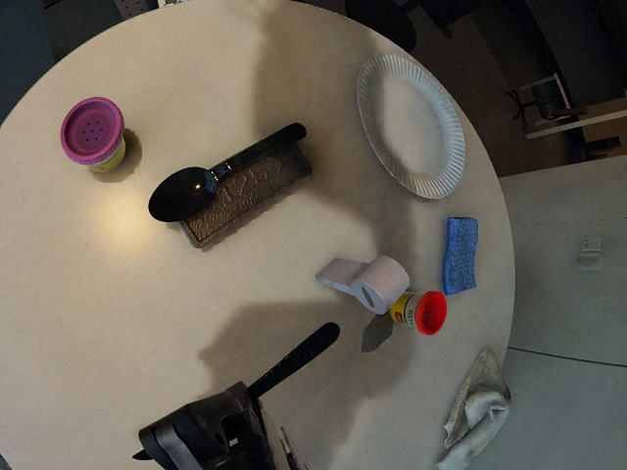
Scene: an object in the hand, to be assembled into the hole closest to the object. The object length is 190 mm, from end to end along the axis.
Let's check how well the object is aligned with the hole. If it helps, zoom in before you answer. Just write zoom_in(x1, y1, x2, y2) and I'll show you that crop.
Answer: zoom_in(250, 280, 390, 420)
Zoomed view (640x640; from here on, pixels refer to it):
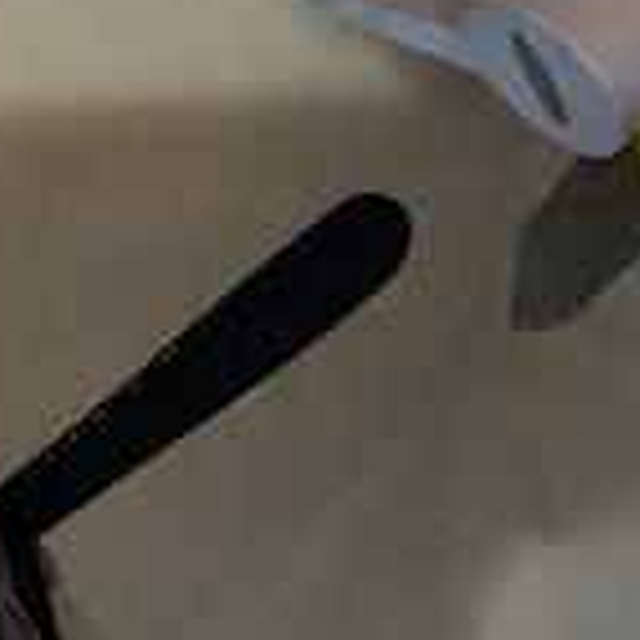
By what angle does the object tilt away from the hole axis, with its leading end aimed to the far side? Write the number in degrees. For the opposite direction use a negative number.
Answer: 0
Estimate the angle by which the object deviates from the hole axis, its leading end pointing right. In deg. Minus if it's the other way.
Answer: 4
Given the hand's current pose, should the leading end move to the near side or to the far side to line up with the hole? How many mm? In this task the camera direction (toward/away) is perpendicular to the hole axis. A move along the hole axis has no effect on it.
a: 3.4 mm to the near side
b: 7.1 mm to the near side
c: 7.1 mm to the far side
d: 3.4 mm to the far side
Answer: d
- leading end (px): (405, 210)
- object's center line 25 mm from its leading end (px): (287, 306)
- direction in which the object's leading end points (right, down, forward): [0.77, -0.52, 0.38]
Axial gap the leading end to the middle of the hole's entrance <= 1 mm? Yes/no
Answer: no
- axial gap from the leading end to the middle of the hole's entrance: 34.8 mm
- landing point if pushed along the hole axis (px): (543, 72)
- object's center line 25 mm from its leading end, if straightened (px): (295, 314)
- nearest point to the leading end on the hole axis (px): (403, 216)
